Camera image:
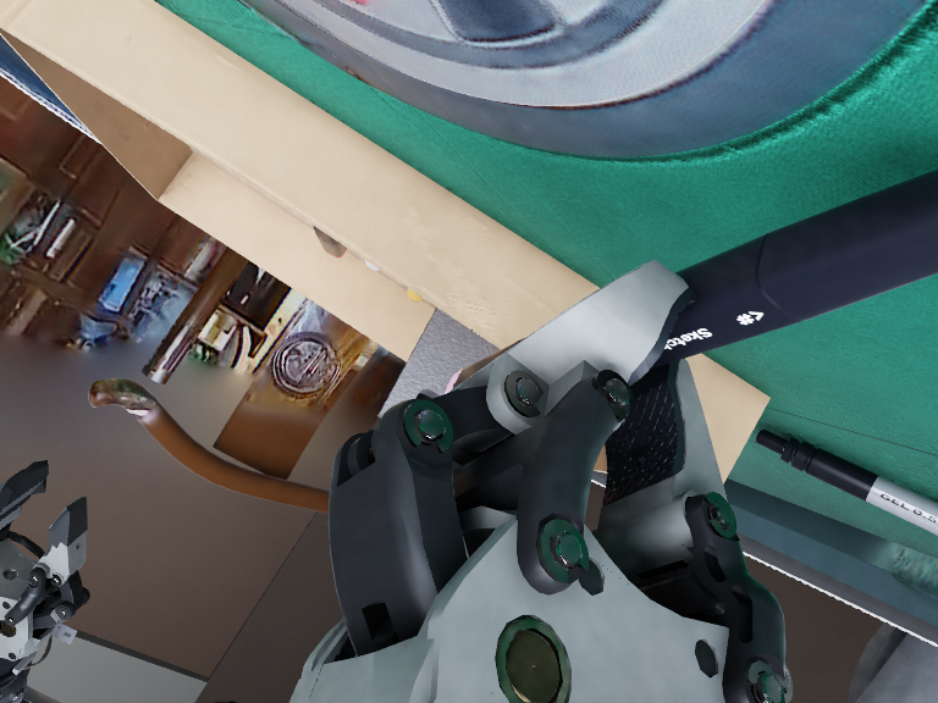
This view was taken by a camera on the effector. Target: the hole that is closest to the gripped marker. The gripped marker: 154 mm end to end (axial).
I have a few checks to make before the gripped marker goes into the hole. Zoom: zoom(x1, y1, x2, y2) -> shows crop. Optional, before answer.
zoom(370, 350, 500, 480)
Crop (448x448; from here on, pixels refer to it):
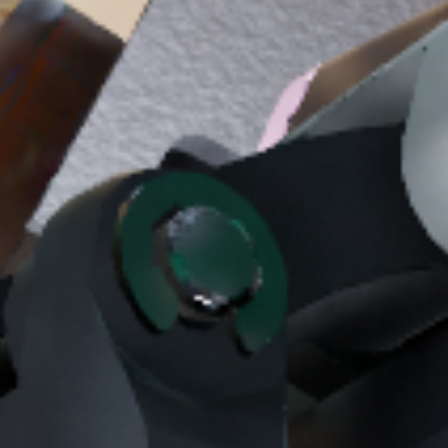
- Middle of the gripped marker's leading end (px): (320, 156)
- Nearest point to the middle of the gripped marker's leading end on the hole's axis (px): (310, 156)
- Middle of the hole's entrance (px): (204, 201)
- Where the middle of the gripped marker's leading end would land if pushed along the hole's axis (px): (210, 201)
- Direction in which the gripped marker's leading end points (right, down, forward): [-0.52, 0.24, 0.82]
